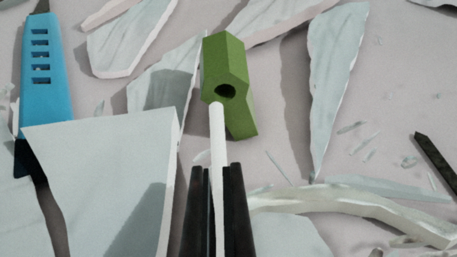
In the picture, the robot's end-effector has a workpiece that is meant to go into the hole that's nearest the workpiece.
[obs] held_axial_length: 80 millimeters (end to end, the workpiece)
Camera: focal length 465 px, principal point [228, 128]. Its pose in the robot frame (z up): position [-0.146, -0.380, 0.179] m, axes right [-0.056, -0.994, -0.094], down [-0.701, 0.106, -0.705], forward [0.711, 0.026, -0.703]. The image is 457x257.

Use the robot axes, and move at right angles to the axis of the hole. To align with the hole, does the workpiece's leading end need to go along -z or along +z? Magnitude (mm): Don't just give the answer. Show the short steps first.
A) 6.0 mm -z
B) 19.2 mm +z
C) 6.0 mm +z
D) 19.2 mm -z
Move right ≈ 4.7 mm, along [0.00, -1.00, -0.06]
Move to the far side ≈ -6.3 mm, along [0.00, 0.06, -1.00]
z: 4.7 × -0.06 + -6.3 × -1.0 = 6.0 mm
=> C

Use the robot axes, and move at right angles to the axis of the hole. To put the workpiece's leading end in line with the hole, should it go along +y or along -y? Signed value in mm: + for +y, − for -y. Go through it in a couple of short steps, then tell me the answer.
Move right ≈ 4.7 mm, along [0.00, -1.00, -0.06]
Move to the far side ≈ -6.3 mm, along [0.00, 0.06, -1.00]
y: 4.7 × -1.0 + -6.3 × 0.06 = -5.1 mm
=> -5.1

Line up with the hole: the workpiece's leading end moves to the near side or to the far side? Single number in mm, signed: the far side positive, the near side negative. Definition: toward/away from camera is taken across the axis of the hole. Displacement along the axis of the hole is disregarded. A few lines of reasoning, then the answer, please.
Leading end at [215, 103], hole at [224, 92]
Gap along the axis ≈ 0.6 mm
Pushed straight in, it lands at [215, 103]
Its miss has a component of 9.8 px to the far side
Scale that way ≈ 1.57 px/mm
Offset = 9.8 / 1.57 = 6.2 mm
=> -6.2

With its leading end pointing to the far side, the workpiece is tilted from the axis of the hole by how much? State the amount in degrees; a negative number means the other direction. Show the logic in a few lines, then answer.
Leading end at [215, 103]
50 mm back along its center line: [221, 198]
If it were straight, that would be at [220, 184]
The difference has a component of 16.5 px to the far side
At about 1.47 px/mm, that's 16.5 / 1.47 = 11.2 mm
Its tail end leans asin(11.2 / 50) = 13° that way, so its leading end points to the near side
=> -13

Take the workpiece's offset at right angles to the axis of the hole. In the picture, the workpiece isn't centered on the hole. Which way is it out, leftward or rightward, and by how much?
Leftward, 4.7 mm

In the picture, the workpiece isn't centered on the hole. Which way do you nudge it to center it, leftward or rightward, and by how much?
Rightward, 4.7 mm

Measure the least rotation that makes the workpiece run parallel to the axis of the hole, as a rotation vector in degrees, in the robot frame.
[0, 13, 1]

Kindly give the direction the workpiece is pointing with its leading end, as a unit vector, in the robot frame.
[0.97, -0.01, 0.23]
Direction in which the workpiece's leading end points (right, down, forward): [-0.06, -0.84, 0.53]
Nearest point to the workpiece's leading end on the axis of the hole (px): [224, 93]
